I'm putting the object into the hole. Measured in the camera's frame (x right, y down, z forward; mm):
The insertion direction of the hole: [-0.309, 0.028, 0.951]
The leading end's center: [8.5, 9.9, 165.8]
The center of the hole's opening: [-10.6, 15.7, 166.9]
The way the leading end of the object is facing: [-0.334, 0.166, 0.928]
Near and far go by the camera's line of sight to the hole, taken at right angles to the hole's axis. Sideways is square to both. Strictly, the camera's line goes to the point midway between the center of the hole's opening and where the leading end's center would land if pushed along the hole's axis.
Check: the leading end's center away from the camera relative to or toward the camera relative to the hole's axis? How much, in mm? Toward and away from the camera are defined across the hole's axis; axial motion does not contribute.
away, 16.7 mm
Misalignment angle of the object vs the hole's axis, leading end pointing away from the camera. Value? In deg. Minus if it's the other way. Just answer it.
-0.4
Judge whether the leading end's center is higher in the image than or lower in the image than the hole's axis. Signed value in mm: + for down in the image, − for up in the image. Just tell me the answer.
-8.4
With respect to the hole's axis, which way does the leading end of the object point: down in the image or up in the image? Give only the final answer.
down
